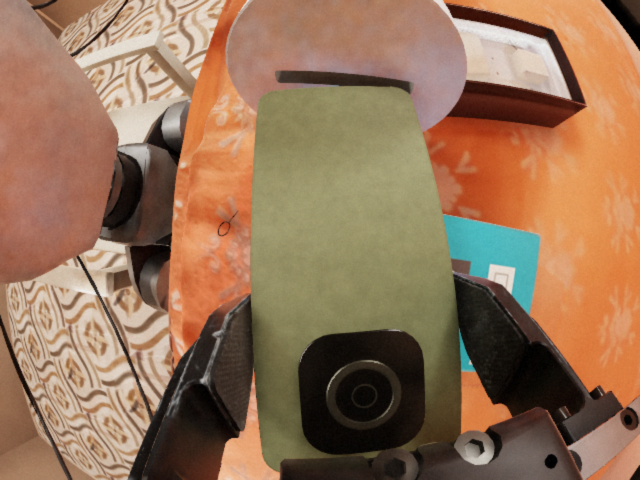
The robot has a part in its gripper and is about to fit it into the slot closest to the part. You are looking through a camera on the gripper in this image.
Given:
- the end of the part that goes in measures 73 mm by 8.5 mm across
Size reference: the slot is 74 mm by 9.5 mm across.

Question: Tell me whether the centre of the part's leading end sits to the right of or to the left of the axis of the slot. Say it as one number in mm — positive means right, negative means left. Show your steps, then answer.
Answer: Leading end at [334, 90], slot at [344, 79]
Gap along the axis ≈ 14.5 mm
Pushed straight in, it lands at [337, 72]
Its miss has a component of 7.9 px left
Scale that way ≈ 1.93 px/mm
Offset = 7.9 / 1.93 = 4.1 mm
So: -4.1

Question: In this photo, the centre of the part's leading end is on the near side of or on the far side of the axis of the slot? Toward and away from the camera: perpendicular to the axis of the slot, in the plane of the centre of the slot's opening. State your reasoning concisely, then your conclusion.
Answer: Leading end at [334, 90], slot at [344, 79]
Gap along the axis ≈ 14.5 mm
Pushed straight in, it lands at [337, 72]
Its miss has a component of 6.1 px to the near side
Scale that way ≈ 1.38 px/mm
Offset = 6.1 / 1.38 = 4.4 mm
So: Near side

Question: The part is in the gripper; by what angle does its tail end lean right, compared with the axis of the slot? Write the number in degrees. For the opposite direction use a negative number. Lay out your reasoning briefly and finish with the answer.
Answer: Leading end at [334, 90]
50 mm back along its center line: [345, 179]
If it were straight, that would be at [322, 179]
The difference has a component of 22.7 px right
At about 2.55 px/mm, that's 22.7 / 2.55 = 8.9 mm
Its tail end leans asin(8.9 / 50) = 10° that way, so its leading end points left
So: +10

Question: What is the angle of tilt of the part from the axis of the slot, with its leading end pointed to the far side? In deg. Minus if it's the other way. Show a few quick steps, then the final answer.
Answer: Leading end at [334, 90]
50 mm back along its center line: [345, 179]
If it were straight, that would be at [322, 179]
The difference has a component of 1.4 px to the near side
At about 1.19 px/mm, that's 1.4 / 1.19 = 1.2 mm
Its tail end leans asin(1.2 / 50) = 1° that way, so its leading end points to the far side
So: +1
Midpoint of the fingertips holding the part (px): [352, 287]
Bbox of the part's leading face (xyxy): [264, 85, 402, 101]
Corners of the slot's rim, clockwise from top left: [274, 70], [415, 82], [411, 94], [276, 82]
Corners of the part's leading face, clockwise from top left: [264, 90], [402, 85], [398, 96], [267, 101]
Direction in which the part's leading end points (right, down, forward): [-0.06, -0.96, 0.28]
